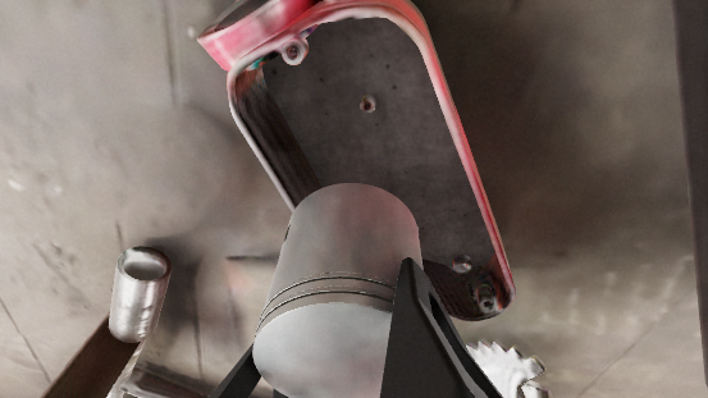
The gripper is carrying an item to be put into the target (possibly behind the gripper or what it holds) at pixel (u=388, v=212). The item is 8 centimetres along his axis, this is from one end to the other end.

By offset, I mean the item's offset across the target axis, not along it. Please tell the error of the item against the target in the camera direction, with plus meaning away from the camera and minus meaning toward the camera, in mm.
+17.0 mm
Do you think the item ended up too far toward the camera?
No
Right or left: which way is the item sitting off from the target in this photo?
left
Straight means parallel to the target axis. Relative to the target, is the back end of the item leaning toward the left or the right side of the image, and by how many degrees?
Toward the right side, 3 degrees
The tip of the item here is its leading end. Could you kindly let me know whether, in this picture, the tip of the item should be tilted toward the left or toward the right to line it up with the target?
The tip should be tilted toward the right.
